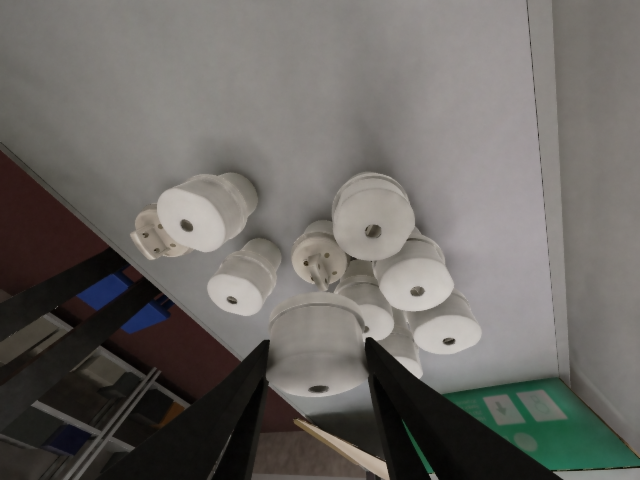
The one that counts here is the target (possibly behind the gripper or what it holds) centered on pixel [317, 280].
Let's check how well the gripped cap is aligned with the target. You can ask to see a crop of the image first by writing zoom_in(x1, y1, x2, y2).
zoom_in(210, 210, 410, 410)
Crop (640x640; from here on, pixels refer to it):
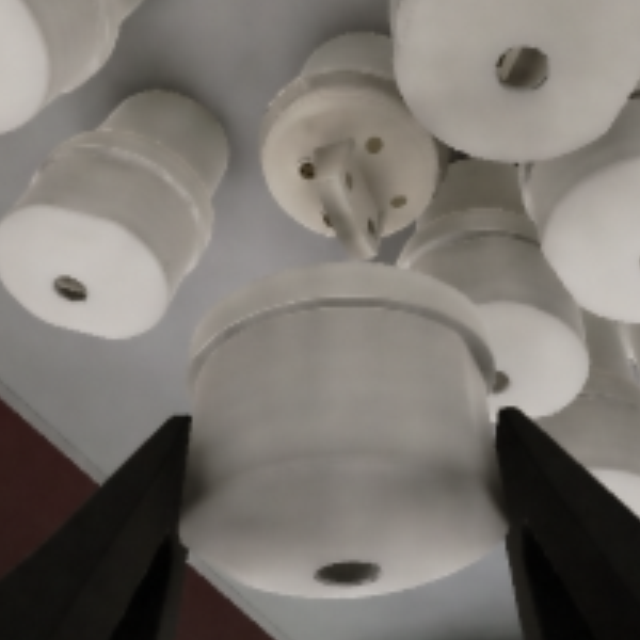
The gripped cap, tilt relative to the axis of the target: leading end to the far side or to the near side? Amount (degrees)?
near side, 5 deg
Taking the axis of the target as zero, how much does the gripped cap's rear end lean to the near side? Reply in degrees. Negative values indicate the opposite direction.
-5
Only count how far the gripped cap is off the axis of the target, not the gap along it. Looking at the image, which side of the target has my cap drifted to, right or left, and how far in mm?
Right, 4.1 mm
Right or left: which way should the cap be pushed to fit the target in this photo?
It should be pushed to the left.
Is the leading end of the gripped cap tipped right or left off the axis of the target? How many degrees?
left, 11 deg
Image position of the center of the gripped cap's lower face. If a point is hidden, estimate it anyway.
(341, 356)
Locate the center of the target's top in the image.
(344, 225)
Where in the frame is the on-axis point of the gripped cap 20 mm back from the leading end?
(345, 483)
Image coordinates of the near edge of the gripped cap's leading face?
(364, 260)
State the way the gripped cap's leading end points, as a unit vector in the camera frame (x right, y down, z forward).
[-0.05, -0.60, 0.80]
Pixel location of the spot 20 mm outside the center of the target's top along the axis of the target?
(329, 296)
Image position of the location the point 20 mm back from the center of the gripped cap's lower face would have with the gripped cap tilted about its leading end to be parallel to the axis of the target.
(320, 473)
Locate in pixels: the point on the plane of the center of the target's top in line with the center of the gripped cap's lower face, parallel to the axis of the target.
(363, 227)
